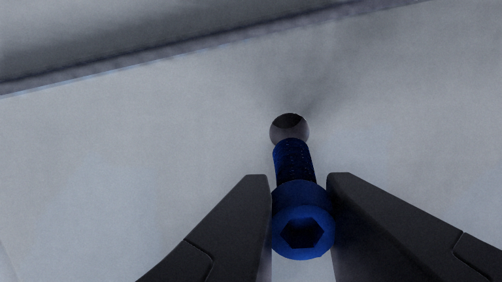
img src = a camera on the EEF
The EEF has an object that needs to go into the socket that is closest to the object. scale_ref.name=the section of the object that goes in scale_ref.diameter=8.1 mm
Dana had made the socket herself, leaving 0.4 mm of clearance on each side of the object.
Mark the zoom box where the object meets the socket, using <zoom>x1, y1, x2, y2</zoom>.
<zoom>150, 70, 350, 270</zoom>
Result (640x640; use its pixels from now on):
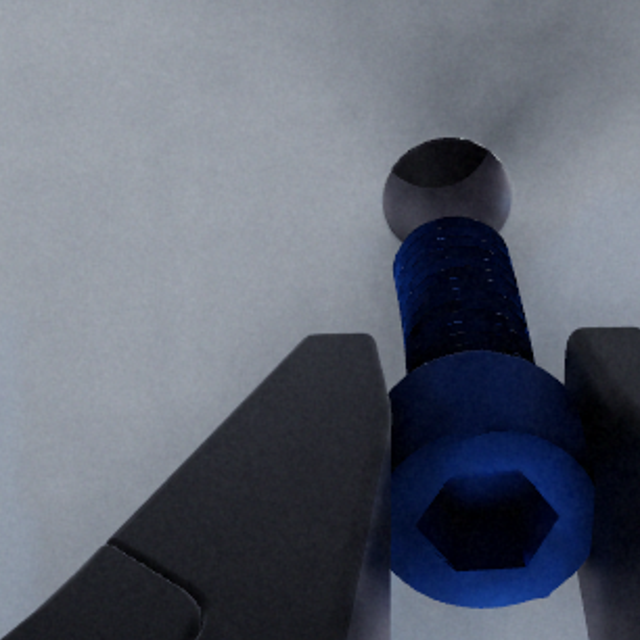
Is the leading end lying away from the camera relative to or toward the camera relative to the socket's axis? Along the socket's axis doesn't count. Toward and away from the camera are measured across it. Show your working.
Leading end at (451,263), socket at (447,199)
Gap along the axis ≈ 7.8 mm
Pushed straight in, it lands at (443,220)
Its miss has a component of 20.1 px away from the camera
Scale that way ≈ 12.99 px/mm
Offset = 20.1 / 12.99 = 1.5 mm
So: away
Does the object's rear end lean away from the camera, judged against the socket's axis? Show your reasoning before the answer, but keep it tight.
If it were straight, the object would be seen about 24° from end-on
It's seen about 30° from end-on
Its rear end leans 30 - 24 = 6° away from the camera, so its leading end points toward the camera
So: yes
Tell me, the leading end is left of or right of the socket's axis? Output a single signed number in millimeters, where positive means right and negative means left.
-0.6
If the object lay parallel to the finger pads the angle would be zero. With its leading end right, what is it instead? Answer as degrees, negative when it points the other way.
2
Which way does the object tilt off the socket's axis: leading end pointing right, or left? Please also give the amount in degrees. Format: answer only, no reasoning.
1° right
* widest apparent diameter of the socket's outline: 127 px
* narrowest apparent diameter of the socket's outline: 117 px
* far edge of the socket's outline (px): (458,256)
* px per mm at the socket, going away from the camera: 13.0
